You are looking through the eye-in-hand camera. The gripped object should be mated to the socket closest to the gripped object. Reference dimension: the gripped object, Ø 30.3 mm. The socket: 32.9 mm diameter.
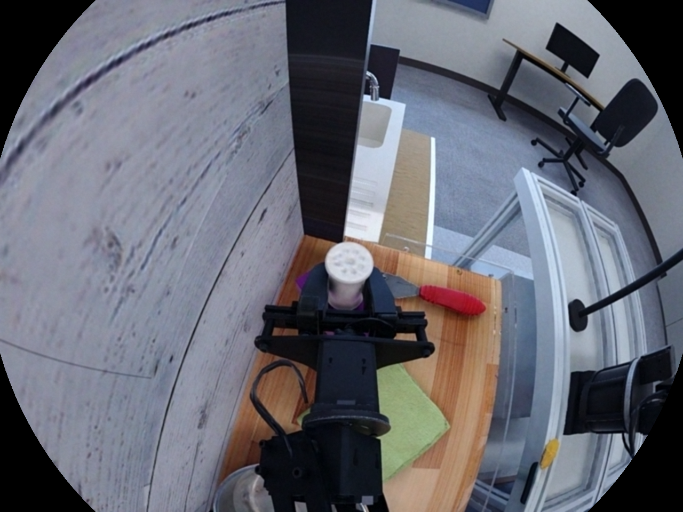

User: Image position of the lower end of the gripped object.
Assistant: (344, 293)
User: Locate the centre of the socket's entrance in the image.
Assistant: (344, 292)
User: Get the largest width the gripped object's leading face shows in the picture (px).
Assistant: 38 px
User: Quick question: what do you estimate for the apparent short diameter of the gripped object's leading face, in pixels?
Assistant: 34 px
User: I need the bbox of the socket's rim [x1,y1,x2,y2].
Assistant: [324, 273, 364, 311]
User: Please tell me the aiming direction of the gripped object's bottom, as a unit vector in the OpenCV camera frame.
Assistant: [-0.05, 0.53, 0.85]
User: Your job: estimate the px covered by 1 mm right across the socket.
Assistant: 1.2
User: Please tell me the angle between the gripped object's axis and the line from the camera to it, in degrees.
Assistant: 24°
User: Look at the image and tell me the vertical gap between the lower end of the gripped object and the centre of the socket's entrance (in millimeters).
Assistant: 2.9 mm
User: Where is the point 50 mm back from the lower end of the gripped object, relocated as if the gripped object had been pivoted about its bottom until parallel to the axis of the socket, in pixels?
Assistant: (350, 266)
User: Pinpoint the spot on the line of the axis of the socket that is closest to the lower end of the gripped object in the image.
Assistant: (345, 290)
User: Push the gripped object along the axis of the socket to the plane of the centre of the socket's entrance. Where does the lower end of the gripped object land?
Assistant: (344, 294)
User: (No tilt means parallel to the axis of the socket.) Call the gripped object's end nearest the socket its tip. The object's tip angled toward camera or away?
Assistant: toward
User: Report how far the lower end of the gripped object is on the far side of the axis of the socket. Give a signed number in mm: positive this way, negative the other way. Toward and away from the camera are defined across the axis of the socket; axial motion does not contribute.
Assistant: -2.3
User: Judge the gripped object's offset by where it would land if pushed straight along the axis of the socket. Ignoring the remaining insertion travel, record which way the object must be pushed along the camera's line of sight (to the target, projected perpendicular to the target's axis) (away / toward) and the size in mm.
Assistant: Away, 2.3 mm
